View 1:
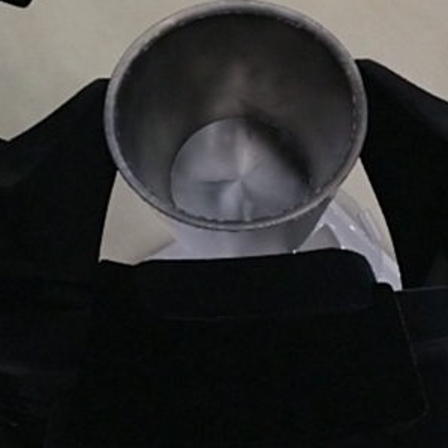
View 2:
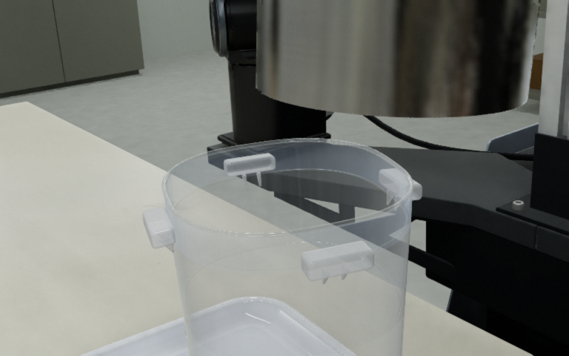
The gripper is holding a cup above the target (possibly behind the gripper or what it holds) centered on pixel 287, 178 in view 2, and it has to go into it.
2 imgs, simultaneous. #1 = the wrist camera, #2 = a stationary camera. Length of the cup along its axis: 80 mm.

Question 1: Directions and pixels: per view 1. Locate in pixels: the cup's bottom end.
[241, 188]

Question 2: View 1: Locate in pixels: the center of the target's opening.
[300, 254]

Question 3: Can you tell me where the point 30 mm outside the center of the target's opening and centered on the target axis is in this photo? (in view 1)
[311, 241]

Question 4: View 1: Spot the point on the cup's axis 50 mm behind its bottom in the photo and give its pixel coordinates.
[237, 143]

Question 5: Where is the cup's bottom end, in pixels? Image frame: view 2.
[388, 87]

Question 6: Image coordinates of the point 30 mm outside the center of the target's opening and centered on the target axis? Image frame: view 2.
[283, 84]

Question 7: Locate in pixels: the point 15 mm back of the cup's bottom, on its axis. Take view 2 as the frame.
[392, 28]

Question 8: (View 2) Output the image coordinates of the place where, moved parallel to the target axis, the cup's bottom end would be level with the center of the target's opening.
[385, 205]

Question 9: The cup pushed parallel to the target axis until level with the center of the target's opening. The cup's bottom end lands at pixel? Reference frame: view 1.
[239, 211]

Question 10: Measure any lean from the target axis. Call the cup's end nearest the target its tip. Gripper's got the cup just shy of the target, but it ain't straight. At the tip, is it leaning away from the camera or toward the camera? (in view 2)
Toward

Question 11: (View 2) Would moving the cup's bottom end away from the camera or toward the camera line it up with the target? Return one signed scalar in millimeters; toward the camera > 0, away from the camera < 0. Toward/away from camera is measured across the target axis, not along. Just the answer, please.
-22.0

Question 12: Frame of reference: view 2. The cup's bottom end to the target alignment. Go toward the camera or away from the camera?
away

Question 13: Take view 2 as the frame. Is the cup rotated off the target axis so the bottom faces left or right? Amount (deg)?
left, 3.0 degrees

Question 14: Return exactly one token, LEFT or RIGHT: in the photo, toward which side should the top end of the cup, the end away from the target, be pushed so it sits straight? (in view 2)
LEFT
